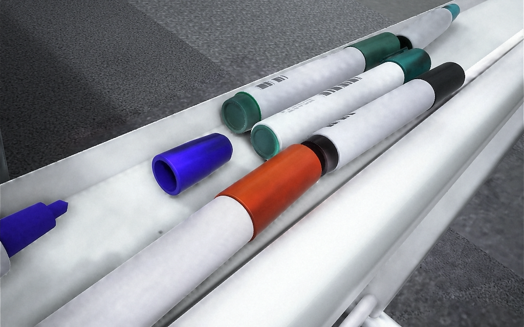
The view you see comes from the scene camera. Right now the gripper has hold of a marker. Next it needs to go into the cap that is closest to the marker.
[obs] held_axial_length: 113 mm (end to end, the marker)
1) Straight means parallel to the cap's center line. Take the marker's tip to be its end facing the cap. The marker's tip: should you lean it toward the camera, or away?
toward
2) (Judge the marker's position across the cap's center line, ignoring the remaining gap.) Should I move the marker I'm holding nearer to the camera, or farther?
I should move it farther.
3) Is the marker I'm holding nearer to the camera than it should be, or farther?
It's nearer than it should be.
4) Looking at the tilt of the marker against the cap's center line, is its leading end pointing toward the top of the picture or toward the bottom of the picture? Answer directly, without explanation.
Up
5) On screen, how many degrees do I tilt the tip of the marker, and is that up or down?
4°, down
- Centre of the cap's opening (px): [165, 176]
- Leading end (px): [68, 202]
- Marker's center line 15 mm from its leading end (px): [18, 230]
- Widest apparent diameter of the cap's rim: 35 px
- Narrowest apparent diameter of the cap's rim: 17 px
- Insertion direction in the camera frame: [0.65, -0.39, 0.65]
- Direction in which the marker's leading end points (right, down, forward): [0.53, -0.41, 0.74]
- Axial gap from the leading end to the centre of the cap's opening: 33 mm
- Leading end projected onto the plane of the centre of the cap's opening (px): [162, 157]
